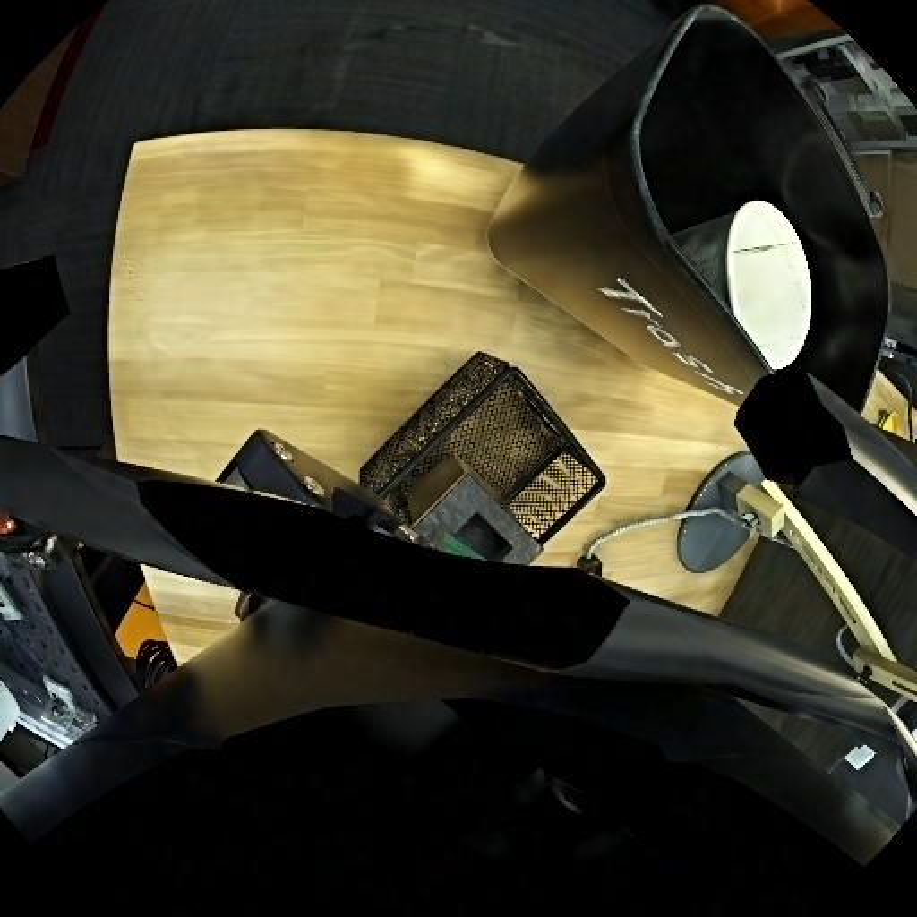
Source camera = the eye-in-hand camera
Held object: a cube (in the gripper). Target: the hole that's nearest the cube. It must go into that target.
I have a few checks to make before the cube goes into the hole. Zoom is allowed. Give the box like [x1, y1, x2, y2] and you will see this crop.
[330, 420, 580, 670]
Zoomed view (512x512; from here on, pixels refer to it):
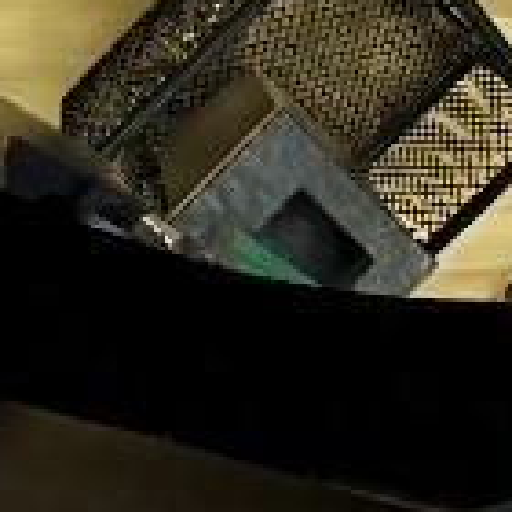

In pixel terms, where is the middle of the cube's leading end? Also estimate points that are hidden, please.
[244, 299]

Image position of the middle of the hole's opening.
[300, 262]

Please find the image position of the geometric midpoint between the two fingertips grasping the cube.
[240, 321]

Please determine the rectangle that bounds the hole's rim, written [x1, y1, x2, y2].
[223, 185, 377, 336]

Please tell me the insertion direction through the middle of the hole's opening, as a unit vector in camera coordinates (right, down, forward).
[-0.03, 0.02, 1.00]

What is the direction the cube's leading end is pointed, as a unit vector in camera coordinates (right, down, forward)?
[-0.02, 0.02, 1.00]

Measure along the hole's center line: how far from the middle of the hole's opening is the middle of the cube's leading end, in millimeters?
Can't tell exactly when looking along the axis: probably 3 to 24 mm. A look from the side would help.

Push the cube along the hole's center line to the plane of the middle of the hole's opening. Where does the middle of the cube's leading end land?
[244, 283]

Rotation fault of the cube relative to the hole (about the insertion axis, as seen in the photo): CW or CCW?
CCW

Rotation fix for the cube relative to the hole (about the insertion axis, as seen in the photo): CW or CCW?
CW

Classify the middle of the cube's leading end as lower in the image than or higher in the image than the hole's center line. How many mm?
Lower, 5.2 mm

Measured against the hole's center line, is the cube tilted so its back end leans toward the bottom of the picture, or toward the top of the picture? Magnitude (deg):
Hard to tell from this view: somewhere between 20 degrees up and 19 degrees down. A closer look or another angle would help.

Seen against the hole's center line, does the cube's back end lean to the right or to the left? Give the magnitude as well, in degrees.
Can't tell exactly from this view: probably between 8 degrees left and 31 degrees right. I'd look again from closer, or from another side.

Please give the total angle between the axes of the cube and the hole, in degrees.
0 degrees
